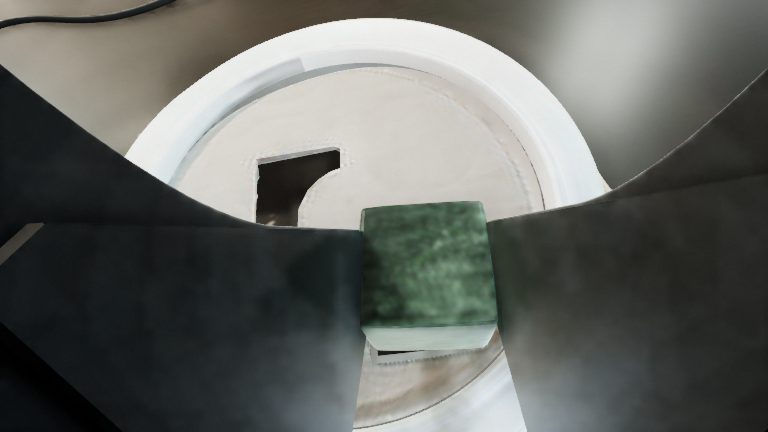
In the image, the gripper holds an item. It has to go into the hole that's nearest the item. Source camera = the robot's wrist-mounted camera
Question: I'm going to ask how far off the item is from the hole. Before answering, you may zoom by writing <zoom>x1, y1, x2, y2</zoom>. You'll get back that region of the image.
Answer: <zoom>320, 180, 560, 420</zoom>
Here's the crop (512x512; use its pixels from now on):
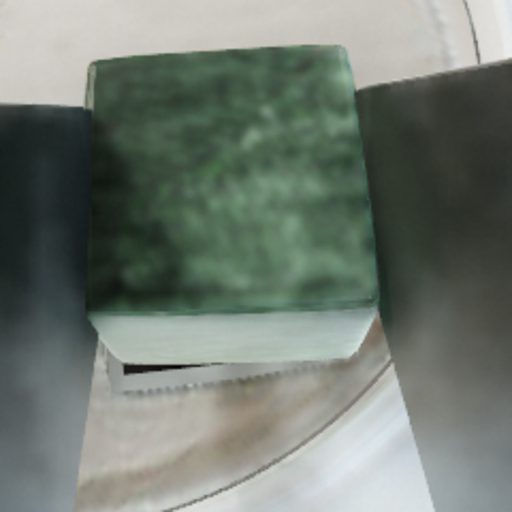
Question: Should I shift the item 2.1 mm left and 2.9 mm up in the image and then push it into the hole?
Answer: Not yet. Roll the item 8° counterclockwise, as seen from its top. Then make that move, and slide it straight in.
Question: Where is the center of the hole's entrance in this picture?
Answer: (216, 260)
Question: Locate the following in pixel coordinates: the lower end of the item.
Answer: (229, 249)
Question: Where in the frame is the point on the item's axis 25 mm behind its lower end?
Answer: (222, 184)
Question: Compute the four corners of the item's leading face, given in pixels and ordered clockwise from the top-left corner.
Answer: (118, 152), (332, 141), (357, 361), (117, 367)
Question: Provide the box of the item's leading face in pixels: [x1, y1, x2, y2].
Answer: [117, 141, 357, 367]
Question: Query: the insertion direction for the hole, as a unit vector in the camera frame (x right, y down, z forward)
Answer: [0.11, 0.43, 0.90]
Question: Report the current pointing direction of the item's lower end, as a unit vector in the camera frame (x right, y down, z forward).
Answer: [0.12, 0.45, 0.88]
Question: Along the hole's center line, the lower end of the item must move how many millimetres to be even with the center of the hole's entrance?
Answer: Can't tell exactly when looking along the axis: about 7 to 22 mm. A look from the side would settle it.
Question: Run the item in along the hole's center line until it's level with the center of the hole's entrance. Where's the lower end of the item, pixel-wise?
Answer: (231, 279)
